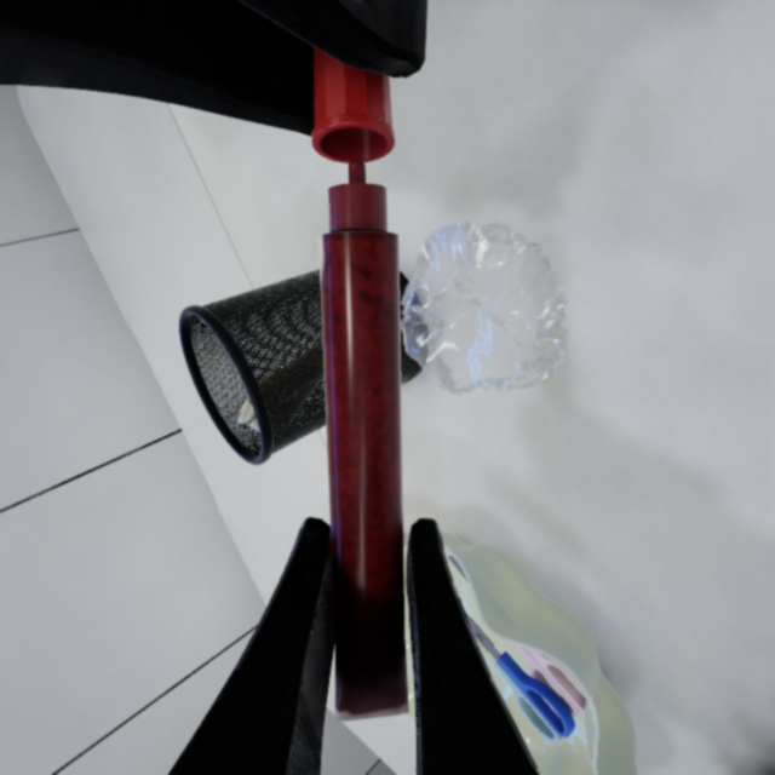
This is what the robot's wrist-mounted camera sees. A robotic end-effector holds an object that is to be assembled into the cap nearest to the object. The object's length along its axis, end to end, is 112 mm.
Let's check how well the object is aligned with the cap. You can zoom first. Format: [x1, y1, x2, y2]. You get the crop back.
[210, 20, 530, 340]
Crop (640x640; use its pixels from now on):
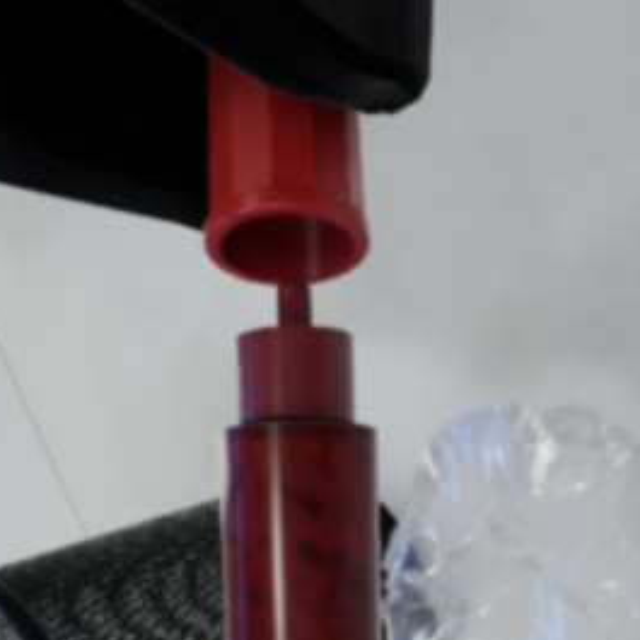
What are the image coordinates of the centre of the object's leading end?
[293, 275]
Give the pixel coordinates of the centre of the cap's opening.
[287, 249]
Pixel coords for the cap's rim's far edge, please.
[288, 280]
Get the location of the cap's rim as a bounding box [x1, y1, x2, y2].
[219, 213, 354, 280]
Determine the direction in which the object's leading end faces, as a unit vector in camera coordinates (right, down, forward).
[-0.02, -0.99, -0.17]
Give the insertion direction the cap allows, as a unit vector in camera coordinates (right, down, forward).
[-0.04, -1.00, 0.01]
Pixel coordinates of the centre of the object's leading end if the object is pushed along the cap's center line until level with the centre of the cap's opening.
[292, 249]
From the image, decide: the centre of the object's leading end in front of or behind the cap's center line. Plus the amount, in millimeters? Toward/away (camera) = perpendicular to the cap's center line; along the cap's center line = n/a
0 mm
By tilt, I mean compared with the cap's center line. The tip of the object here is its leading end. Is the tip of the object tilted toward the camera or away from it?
toward
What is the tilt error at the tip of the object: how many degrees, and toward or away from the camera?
10° toward the camera
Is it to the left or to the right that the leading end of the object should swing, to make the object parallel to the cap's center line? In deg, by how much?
0°
